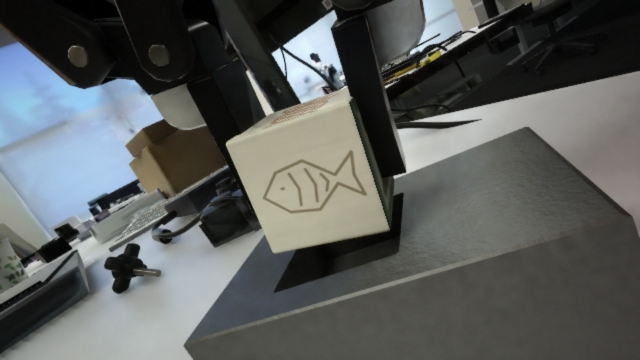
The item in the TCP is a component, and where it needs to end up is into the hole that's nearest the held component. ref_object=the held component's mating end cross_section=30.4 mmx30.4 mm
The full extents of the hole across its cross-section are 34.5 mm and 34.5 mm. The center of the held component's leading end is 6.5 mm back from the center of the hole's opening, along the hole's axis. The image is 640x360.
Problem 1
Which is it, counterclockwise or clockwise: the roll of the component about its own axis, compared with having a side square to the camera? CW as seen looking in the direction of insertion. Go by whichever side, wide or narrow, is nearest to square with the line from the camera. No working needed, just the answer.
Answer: clockwise
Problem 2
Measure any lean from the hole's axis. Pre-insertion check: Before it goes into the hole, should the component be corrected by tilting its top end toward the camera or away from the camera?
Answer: Its top end should be tilted 4° away from the camera.
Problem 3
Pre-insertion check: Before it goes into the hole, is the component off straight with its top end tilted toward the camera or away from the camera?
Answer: Its top end is tilted 4° toward the camera.
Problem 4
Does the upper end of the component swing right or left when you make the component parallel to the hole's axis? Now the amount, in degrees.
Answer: left, 8°
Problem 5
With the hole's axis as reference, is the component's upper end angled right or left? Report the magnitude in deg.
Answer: right, 8°
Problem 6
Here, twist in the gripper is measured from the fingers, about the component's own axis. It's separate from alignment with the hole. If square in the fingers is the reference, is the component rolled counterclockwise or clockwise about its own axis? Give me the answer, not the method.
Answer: clockwise
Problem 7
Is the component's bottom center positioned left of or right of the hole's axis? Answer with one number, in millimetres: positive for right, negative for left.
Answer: 1.9
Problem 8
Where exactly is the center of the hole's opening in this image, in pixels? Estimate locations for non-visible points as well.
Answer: x=343, y=238
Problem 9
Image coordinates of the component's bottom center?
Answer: x=339, y=215
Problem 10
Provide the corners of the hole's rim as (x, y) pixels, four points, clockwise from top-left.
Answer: x=307, y=228, x=403, y=191, x=399, y=253, x=272, y=293
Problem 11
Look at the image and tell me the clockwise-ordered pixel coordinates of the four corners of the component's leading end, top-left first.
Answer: x=302, y=204, x=395, y=182, x=392, y=231, x=272, y=255
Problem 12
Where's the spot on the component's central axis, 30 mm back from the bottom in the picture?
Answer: x=302, y=110
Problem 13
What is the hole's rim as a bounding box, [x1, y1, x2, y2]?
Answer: [272, 191, 403, 293]
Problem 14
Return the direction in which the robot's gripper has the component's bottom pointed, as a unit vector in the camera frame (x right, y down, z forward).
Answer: [0.33, 0.90, 0.29]
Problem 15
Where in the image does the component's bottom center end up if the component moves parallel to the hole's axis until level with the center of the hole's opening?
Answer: x=350, y=235
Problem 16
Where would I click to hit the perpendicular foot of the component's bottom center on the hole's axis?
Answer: x=333, y=218
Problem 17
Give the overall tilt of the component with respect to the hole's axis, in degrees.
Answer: 9°
